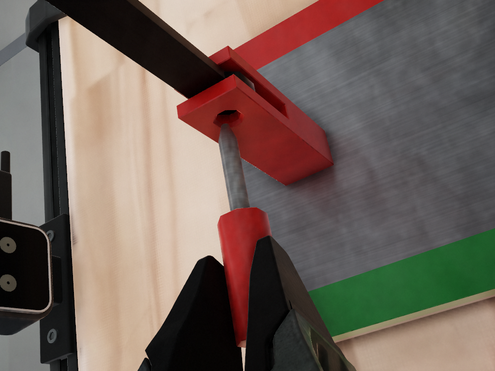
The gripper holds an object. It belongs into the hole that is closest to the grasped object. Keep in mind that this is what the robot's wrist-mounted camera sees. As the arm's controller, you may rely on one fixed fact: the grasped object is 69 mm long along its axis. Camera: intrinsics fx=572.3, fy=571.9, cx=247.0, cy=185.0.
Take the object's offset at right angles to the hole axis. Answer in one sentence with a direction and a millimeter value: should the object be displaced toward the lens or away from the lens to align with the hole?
It should be displaced 2.3 mm toward the lens.

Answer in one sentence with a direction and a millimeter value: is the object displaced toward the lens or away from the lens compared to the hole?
It is displaced 2.3 mm away from the lens.

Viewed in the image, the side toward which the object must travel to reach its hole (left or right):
Right
